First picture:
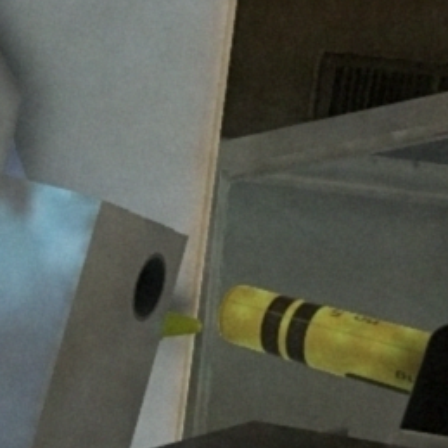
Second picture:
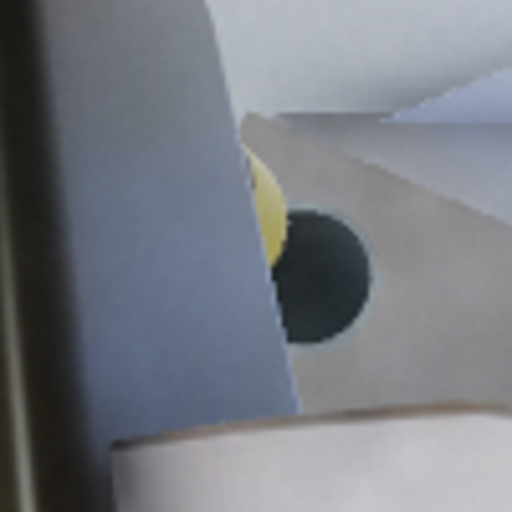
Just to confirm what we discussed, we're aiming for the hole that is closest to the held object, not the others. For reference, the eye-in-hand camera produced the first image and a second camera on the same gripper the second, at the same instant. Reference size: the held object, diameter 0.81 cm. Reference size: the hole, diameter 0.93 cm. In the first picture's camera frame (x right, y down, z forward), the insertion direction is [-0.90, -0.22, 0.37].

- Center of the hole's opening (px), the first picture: (149, 287)
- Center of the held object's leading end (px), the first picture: (233, 312)
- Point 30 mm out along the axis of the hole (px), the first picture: (341, 341)
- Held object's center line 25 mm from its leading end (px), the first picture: (399, 359)
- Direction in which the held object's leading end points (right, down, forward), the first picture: [-0.80, -0.18, 0.57]
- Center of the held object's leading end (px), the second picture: (223, 223)
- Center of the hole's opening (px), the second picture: (301, 276)
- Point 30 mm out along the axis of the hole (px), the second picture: (206, 23)
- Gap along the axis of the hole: 15.3 mm
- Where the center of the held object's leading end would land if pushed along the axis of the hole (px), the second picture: (271, 335)
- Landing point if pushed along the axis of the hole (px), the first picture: (137, 285)
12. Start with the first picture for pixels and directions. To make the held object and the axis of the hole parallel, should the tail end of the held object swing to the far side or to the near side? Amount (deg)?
Far side, 13°
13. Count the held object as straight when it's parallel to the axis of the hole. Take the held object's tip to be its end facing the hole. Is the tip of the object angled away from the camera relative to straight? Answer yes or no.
yes
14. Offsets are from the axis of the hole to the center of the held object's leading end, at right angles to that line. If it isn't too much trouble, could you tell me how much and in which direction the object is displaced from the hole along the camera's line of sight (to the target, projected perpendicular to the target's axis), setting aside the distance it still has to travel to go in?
4.4 mm toward the camera
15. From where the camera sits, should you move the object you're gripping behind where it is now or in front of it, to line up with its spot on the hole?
Behind
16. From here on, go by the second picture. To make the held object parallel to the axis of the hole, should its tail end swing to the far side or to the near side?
Far side
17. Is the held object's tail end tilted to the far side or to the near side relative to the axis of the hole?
Near side
